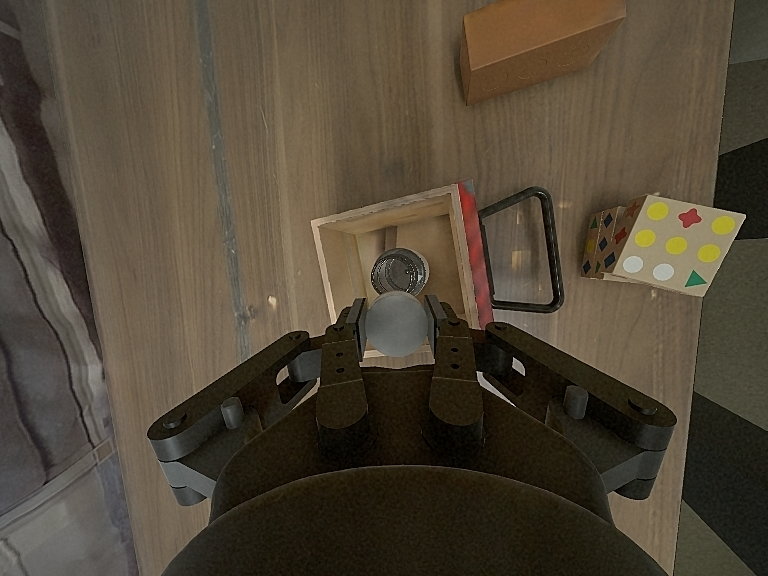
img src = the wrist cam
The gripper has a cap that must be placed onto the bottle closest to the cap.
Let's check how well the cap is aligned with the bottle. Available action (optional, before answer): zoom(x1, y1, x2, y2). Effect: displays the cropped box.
zoom(320, 200, 510, 390)
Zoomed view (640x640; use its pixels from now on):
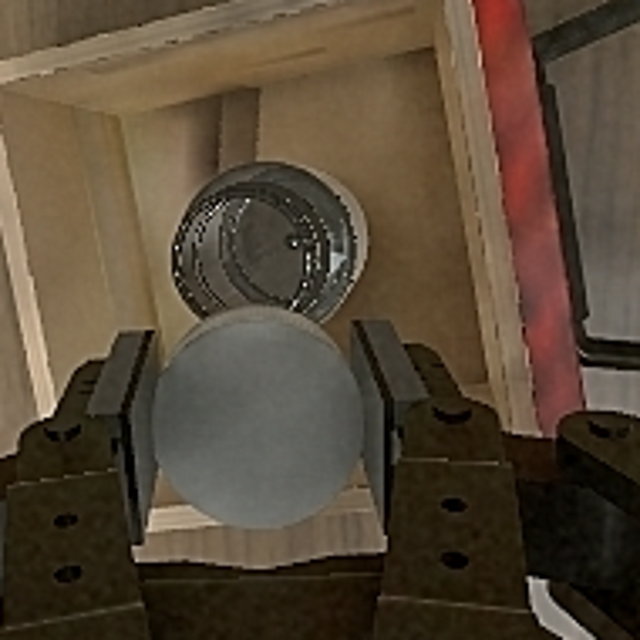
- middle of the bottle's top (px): (239, 262)
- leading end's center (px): (256, 399)
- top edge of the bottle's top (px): (239, 187)
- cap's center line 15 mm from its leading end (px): (256, 421)
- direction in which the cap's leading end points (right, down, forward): [0.04, -0.12, 0.99]
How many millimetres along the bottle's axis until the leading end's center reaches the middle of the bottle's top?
Hard to tell from nearly end-on: roughly 26 to 46 mm. A side view would help.
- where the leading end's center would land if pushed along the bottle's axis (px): (282, 367)
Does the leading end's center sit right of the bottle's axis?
yes
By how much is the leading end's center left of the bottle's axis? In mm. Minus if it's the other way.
-10
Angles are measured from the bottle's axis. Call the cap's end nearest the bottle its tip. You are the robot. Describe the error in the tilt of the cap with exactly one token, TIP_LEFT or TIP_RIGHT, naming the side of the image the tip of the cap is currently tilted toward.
TIP_LEFT
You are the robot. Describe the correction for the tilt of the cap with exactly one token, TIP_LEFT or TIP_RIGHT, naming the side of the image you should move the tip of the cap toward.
TIP_RIGHT
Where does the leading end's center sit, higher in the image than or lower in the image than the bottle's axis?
lower
